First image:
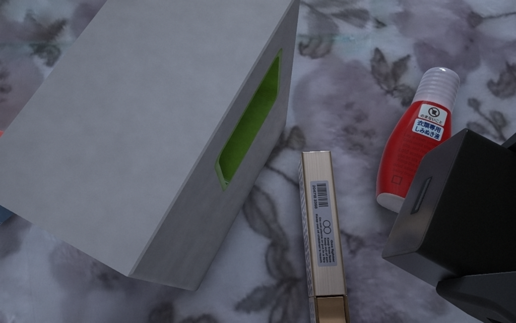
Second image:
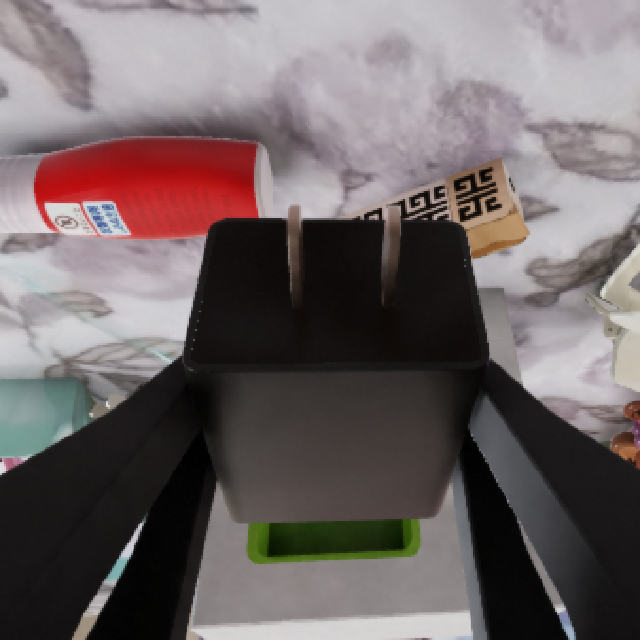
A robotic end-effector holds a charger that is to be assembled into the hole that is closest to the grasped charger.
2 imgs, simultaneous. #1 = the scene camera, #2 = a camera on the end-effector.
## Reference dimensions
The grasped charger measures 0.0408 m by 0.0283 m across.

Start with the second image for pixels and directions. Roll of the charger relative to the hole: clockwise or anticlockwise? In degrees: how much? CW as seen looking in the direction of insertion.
1 degree clockwise

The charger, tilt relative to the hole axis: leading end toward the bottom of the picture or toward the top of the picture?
down

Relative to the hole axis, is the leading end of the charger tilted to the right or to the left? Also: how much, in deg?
1 degree left

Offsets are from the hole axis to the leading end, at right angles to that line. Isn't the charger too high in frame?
No

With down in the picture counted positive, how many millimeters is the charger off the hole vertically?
7.8 mm

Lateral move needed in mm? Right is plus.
-1.8 mm

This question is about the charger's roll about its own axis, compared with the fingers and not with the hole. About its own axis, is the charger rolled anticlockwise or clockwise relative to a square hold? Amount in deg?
1 degree anticlockwise
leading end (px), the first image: [420, 195]
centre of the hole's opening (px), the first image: [251, 123]
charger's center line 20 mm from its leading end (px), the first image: [480, 227]
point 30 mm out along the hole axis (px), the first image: [330, 159]
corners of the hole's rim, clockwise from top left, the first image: [279, 52], [276, 96], [226, 187], [217, 159]
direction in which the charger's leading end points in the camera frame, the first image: [-0.88, -0.48, 0.07]
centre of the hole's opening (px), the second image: [334, 495]
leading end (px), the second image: [336, 449]
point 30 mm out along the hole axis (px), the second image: [332, 459]
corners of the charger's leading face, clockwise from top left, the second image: [242, 387], [429, 385], [444, 519], [224, 525]
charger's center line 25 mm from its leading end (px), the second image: [337, 383]
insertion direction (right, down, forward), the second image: [-0.05, 0.63, 0.77]
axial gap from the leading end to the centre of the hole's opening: 59.2 mm
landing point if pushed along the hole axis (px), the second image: [339, 524]
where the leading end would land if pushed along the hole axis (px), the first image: [248, 116]
